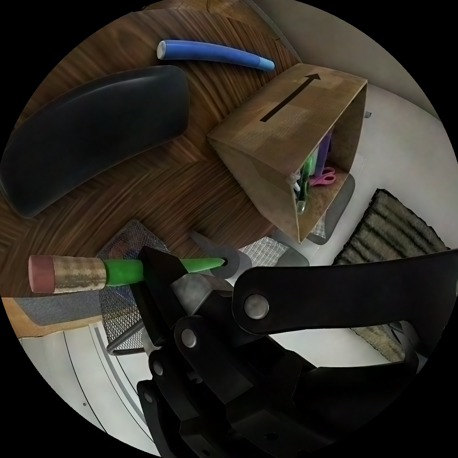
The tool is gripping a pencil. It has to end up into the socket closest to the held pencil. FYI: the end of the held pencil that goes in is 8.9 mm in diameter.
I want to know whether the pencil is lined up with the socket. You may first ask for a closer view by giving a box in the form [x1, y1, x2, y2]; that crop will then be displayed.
[160, 210, 260, 310]
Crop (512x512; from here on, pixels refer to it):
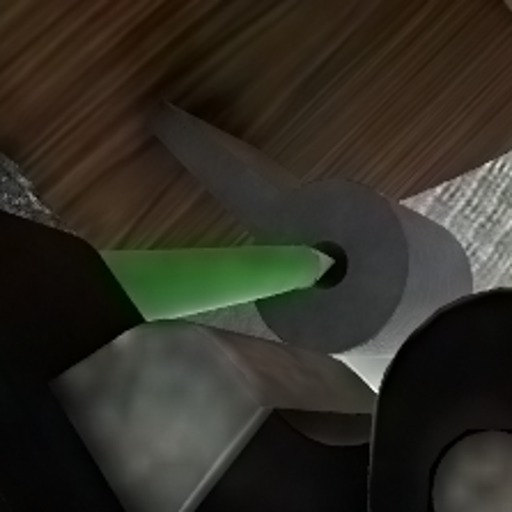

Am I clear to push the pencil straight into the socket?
No. Tilt the pencil's rear end 6 degrees up in the image and 12 degrees away from the camera, pivoting on its leading end. Shift the pencil 1.2 mm down in the image and 2.5 mm away from the camera. Then slide it straight in.

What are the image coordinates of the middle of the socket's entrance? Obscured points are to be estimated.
(325, 264)

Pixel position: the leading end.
(331, 261)

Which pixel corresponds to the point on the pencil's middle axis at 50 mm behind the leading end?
(257, 272)

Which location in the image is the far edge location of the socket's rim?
(304, 258)

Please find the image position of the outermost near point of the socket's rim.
(347, 271)

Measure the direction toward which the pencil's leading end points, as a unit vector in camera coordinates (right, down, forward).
[0.23, 0.15, 0.96]

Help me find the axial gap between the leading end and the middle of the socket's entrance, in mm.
2.6 mm

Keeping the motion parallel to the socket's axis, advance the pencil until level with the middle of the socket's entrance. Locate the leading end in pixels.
(336, 262)

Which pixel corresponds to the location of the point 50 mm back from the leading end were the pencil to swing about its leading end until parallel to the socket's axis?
(214, 225)
